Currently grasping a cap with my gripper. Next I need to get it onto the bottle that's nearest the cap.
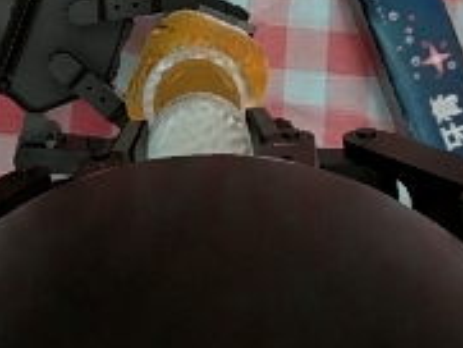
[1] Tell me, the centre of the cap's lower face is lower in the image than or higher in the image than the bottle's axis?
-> Lower

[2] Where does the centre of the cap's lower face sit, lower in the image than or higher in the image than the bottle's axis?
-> Lower

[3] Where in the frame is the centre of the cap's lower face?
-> (199, 142)

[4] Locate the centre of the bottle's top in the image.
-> (196, 108)

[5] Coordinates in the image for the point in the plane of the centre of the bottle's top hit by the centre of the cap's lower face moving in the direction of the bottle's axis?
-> (199, 140)

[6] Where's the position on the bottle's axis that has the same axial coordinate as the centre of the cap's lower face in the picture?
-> (196, 109)

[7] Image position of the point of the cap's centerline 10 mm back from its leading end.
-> (200, 153)

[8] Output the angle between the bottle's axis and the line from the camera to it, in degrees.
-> 12

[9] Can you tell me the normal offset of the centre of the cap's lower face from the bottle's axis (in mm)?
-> 11
